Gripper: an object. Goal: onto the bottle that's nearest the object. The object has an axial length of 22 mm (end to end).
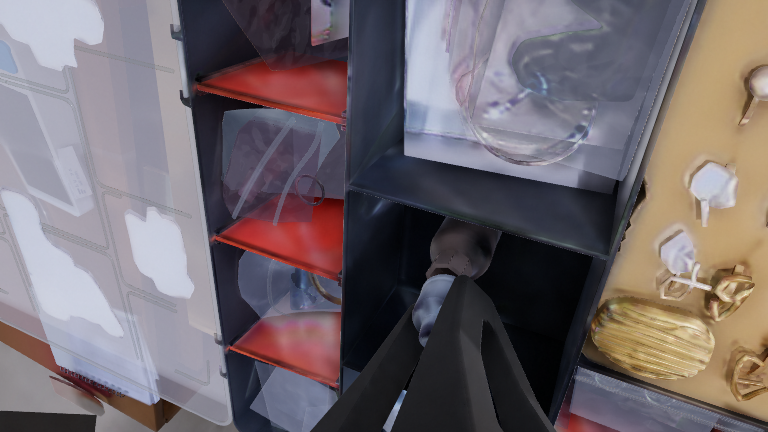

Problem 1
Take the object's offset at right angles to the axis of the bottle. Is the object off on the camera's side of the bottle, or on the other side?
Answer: the other side
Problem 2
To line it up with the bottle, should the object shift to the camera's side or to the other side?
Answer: the camera's side
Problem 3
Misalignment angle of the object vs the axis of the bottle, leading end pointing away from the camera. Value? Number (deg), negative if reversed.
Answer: +5
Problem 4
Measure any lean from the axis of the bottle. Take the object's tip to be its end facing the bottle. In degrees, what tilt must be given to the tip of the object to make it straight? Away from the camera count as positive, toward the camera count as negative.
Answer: -5°
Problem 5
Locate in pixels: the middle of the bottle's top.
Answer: (445, 280)
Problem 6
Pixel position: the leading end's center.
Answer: (448, 297)
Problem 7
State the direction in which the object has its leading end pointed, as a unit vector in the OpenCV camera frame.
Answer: [0.35, -0.41, 0.84]
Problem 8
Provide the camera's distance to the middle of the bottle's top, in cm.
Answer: 16.5 cm
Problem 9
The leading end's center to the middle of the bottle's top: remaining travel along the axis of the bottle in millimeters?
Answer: 4.2 mm
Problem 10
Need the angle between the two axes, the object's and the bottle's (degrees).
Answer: 5°
